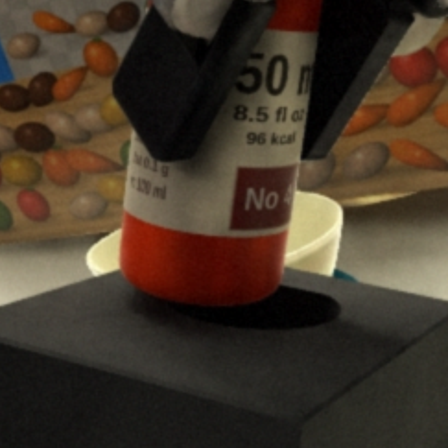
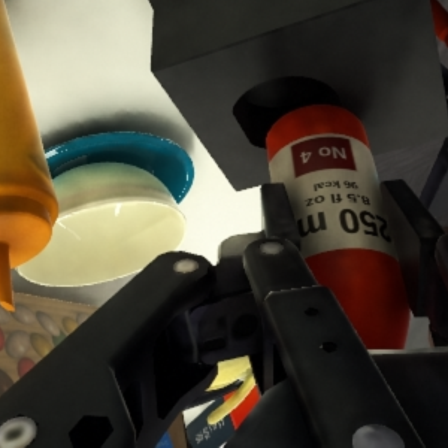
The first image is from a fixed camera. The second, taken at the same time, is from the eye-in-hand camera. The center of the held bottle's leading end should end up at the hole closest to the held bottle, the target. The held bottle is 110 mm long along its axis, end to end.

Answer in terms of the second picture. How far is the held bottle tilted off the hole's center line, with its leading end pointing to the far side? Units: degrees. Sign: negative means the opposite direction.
3
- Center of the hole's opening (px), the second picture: (286, 115)
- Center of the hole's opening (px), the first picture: (254, 301)
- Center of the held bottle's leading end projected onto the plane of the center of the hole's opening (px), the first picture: (198, 298)
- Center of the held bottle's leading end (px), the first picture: (199, 283)
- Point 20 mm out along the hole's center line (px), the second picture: (293, 165)
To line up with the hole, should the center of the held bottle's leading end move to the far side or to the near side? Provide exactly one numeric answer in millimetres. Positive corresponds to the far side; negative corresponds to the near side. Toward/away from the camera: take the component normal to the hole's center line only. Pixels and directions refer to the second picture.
-8.3
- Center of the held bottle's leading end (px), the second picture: (313, 135)
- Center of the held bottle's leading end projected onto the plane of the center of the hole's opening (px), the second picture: (312, 127)
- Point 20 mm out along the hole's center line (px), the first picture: (262, 205)
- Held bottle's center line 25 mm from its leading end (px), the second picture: (325, 196)
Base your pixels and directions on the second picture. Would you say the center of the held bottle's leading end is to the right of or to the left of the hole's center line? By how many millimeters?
7.7 mm right
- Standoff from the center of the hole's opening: 3.1 mm
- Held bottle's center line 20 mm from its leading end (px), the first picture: (211, 187)
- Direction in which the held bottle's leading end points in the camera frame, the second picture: [-0.05, -0.72, 0.69]
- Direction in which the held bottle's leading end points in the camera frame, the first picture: [-0.14, 0.97, 0.19]
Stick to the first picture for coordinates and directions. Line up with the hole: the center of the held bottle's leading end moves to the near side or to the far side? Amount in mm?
0.7 mm to the far side
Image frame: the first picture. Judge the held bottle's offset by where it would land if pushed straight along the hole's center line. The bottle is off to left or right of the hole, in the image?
Left
